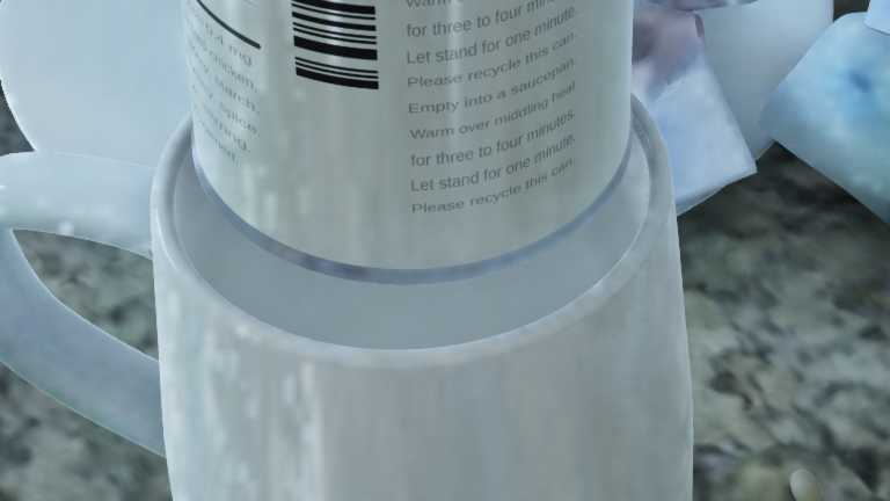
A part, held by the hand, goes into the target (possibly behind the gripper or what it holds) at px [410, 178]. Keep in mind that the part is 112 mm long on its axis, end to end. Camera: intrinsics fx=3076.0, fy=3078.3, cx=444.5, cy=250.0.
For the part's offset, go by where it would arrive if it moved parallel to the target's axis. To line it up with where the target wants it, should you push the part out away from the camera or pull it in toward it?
Pull in
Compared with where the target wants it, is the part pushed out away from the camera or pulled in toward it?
Pushed out
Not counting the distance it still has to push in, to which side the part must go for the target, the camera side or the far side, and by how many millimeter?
To the camera side, 7 mm.
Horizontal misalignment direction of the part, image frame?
right
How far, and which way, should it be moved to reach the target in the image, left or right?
1 mm left
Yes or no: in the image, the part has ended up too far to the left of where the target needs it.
No
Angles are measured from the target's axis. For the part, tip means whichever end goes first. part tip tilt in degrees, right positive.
-2
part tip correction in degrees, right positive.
2
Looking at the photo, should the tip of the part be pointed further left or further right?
It should be pointed further right.
